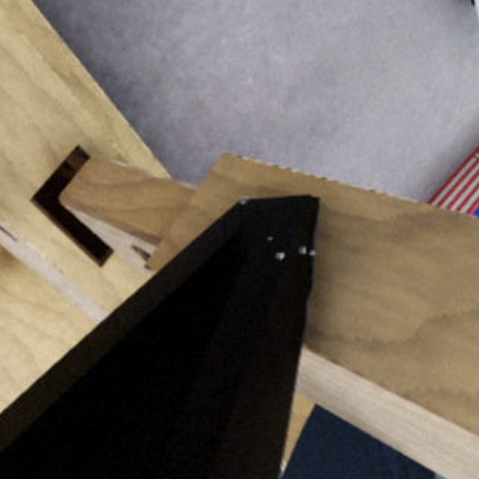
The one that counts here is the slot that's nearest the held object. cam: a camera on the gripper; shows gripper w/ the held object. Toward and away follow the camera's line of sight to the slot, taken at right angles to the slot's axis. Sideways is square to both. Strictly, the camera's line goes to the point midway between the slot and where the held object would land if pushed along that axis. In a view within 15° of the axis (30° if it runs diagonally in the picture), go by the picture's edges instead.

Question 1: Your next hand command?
Tilt the held object's rear end 3.1° toward the bottom of the picture and 10.7° further from the camera, pivoting on its leading end. Shift the held object 2 mm toward the bottom of the picture. Then guide it straight in.
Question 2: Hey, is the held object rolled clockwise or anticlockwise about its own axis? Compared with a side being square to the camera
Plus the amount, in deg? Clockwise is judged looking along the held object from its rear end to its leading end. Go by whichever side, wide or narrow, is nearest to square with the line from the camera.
15.4° clockwise
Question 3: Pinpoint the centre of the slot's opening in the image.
(90, 208)
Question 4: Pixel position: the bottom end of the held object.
(112, 209)
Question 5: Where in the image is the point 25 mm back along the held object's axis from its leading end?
(196, 245)
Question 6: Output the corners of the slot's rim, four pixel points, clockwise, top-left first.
(78, 147), (139, 216), (101, 265), (32, 199)
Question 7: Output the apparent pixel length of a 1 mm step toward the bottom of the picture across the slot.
5.9
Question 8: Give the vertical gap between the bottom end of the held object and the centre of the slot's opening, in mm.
5
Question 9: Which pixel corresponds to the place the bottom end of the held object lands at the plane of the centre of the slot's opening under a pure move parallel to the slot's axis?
(95, 200)
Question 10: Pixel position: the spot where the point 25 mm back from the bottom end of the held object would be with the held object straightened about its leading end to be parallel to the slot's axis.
(209, 264)
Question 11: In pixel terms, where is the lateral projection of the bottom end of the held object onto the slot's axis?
(107, 218)
